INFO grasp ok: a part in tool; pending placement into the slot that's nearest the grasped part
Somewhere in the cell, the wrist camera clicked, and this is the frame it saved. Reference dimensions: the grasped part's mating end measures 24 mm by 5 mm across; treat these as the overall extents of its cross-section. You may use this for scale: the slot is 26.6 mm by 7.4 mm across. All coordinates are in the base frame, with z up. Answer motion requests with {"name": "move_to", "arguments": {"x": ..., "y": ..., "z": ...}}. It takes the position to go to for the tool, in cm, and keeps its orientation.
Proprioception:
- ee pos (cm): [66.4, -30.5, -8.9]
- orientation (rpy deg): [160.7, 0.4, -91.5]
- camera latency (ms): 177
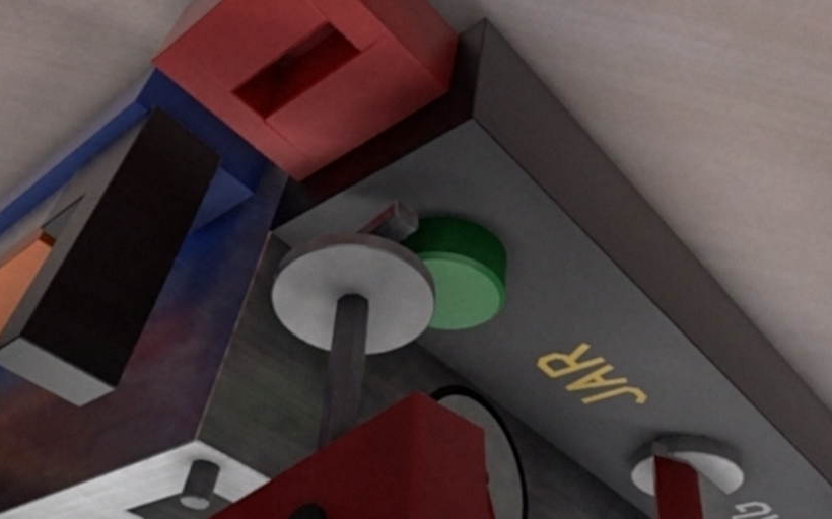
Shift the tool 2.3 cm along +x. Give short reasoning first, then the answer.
Now at [66.4, -30.5, -8.9]
Move by [2.3, 0.0, 0.0]
x: 66.4 + 2.3 = 68.7
y: -30.5 + 0.0 = -30.5
z: -8.9 + 0.0 = -8.9
=> {"name": "move_to", "arguments": {"x": 68.7, "y": -30.5, "z": -8.9}}
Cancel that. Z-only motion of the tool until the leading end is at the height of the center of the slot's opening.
{"name": "move_to", "arguments": {"x": 66.4, "y": -30.5, "z": -11.5}}
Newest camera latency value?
177 ms
